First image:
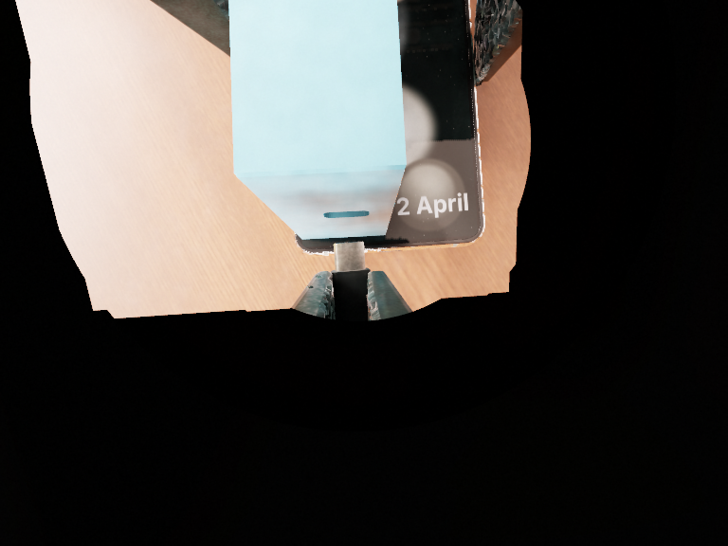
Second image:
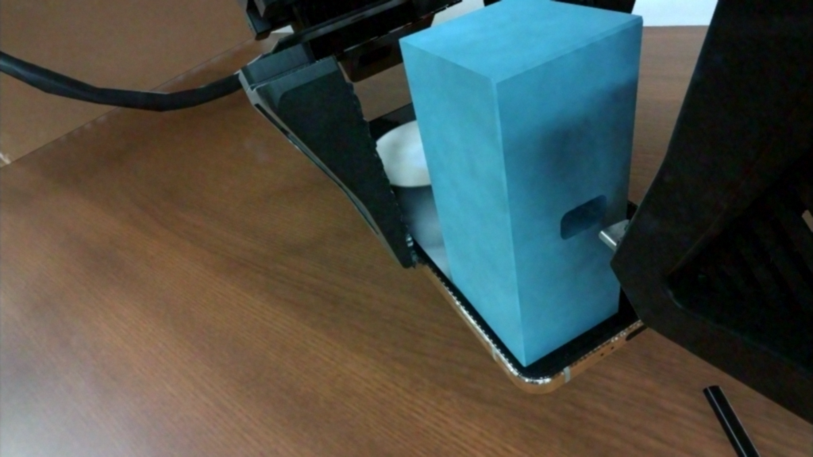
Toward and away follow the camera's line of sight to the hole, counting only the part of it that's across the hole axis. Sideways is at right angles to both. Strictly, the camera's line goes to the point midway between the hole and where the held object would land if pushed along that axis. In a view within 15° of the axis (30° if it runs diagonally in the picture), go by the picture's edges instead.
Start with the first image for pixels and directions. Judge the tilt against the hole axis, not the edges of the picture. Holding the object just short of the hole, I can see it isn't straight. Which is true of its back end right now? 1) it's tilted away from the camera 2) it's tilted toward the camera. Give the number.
1
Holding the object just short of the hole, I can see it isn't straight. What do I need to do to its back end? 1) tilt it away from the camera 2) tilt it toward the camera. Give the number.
2
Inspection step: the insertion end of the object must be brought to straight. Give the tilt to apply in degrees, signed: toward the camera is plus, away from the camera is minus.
-12°
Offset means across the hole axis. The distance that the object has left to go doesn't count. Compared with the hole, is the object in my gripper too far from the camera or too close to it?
It's too close to the camera.
